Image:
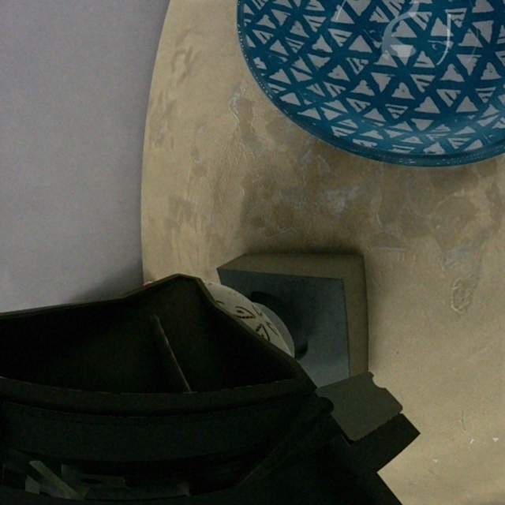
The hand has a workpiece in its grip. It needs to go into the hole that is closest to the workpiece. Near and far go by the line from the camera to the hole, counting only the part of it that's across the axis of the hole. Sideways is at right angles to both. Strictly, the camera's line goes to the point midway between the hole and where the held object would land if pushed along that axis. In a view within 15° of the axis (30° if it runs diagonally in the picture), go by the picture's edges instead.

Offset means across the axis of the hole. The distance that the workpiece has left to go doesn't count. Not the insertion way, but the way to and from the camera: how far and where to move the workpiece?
6.8 mm farther from the camera

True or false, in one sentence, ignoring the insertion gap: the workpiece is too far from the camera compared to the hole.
False, it is not too far from the camera.

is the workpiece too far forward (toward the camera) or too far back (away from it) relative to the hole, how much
too far forward, 6.8 mm

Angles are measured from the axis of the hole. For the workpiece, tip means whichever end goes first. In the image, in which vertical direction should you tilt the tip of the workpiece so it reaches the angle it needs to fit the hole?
Up

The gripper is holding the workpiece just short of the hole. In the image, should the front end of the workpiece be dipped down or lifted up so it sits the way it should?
up

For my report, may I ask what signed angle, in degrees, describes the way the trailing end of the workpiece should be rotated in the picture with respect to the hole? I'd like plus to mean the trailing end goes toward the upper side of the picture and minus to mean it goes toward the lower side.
-6°

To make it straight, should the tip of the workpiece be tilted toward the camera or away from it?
The tip should be tilted 2° away from the camera.

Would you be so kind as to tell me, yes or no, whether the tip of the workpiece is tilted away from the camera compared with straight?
No

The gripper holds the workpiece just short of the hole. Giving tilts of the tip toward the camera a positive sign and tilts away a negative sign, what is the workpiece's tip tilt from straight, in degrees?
+2°
